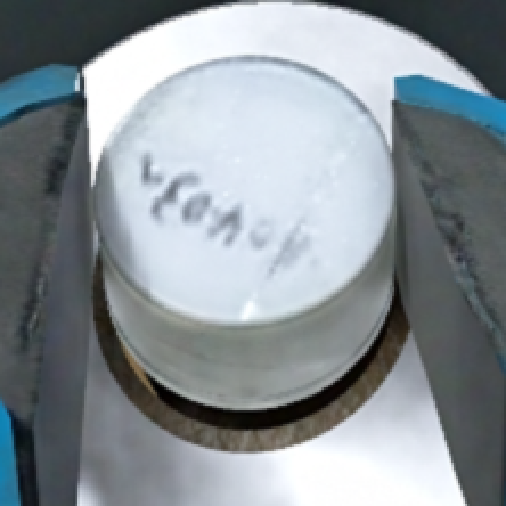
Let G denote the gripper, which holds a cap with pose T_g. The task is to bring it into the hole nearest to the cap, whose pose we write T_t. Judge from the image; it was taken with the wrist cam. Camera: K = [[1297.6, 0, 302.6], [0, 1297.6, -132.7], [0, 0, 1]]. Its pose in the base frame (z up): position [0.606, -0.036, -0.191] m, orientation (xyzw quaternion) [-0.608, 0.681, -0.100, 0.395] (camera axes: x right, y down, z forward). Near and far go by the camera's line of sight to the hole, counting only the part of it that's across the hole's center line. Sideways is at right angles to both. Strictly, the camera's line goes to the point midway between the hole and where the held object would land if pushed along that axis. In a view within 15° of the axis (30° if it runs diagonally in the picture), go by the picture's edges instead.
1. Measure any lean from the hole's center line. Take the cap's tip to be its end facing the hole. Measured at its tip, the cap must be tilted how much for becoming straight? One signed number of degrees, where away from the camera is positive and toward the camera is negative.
+5.7°

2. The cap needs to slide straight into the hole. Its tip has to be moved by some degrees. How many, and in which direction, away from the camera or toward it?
5.7 degrees, away from the camera.
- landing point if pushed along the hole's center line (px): (255, 273)
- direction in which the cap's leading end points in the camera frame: [0.00, 0.68, 0.73]

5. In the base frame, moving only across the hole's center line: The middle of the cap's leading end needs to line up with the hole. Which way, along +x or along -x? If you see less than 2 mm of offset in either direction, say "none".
none

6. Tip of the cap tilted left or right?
Left

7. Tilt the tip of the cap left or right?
Right
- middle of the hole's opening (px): (253, 274)

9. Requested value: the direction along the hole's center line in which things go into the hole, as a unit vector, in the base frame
[0.14, 0.32, -0.94]

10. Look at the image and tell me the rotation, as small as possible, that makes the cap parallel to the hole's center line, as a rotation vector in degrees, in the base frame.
[-6, -9, -4]
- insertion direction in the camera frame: [0.11, 0.55, 0.83]
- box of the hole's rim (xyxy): [111, 137, 397, 430]

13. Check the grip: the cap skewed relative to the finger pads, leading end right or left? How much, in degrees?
0.1° left
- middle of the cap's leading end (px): (250, 262)

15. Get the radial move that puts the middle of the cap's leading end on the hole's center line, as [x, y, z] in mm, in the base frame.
[-0.2, 0.2, 0.0]
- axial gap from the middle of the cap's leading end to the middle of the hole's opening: 5 mm
